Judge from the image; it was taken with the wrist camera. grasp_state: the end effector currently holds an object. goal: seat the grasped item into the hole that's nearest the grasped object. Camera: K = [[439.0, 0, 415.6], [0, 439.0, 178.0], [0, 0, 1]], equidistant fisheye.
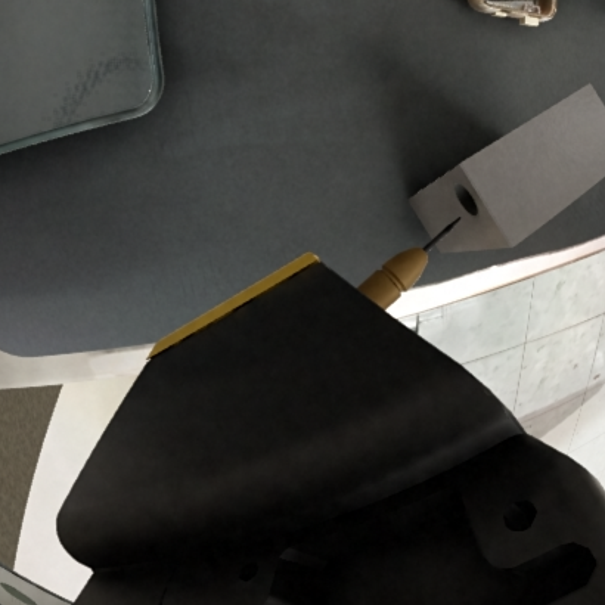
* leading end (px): (460, 217)
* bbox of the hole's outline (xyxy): [454, 183, 477, 215]
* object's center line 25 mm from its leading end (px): (389, 282)
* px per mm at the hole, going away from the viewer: 1.4
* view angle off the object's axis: 67°
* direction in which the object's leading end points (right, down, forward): [0.71, -0.59, 0.38]
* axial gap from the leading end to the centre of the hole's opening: 3.1 mm
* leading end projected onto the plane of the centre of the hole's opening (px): (470, 211)
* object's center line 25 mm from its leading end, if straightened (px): (378, 270)
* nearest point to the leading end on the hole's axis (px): (456, 206)
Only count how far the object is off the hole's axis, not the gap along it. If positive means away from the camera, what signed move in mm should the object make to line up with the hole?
-2.1 mm
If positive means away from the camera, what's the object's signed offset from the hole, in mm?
+2.1 mm
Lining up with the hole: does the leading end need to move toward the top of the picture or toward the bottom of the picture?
up
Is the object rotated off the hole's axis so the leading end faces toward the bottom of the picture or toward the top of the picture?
up
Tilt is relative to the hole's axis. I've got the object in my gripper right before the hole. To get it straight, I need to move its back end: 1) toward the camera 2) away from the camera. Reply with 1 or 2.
2
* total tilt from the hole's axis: 10°
